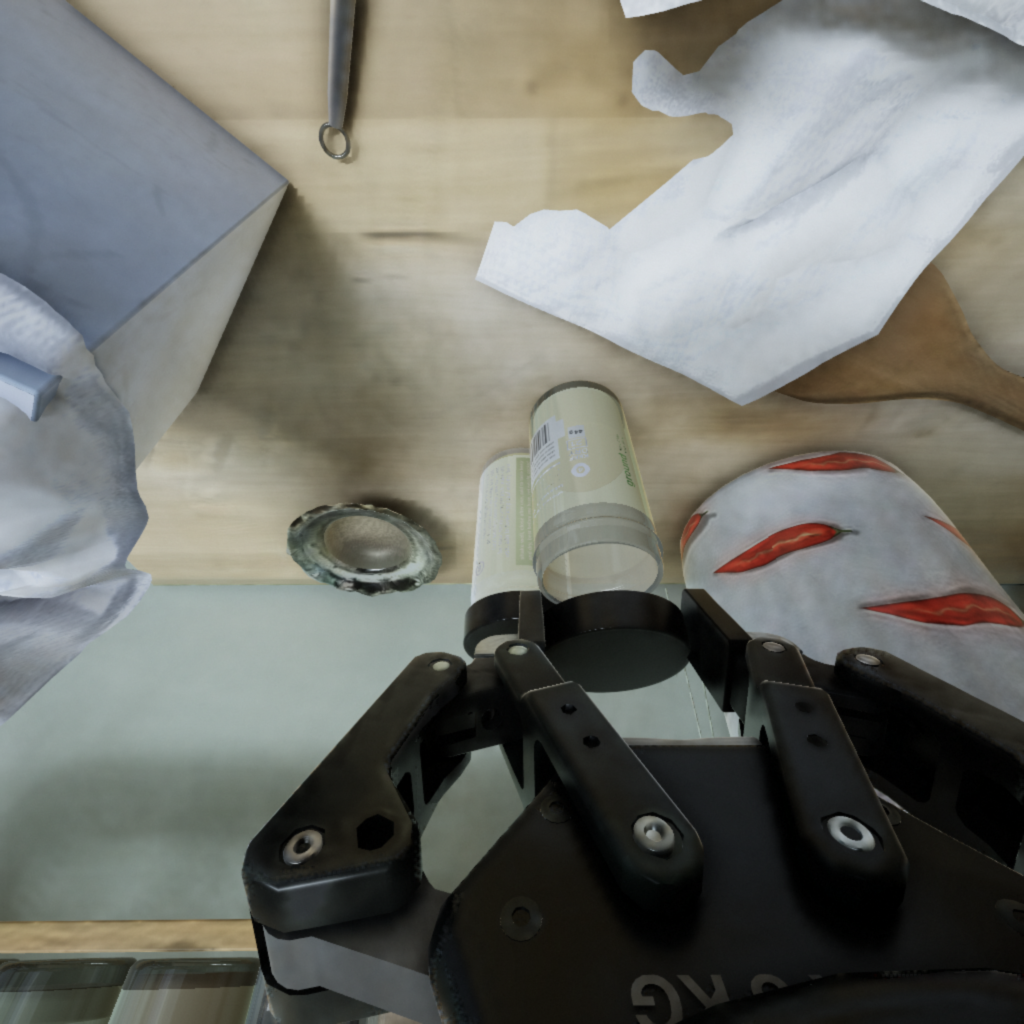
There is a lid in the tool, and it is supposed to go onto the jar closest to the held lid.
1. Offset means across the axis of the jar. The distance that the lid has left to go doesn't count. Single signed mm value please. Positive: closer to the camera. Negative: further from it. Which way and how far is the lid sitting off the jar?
-4
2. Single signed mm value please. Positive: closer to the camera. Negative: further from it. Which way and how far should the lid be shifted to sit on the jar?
4
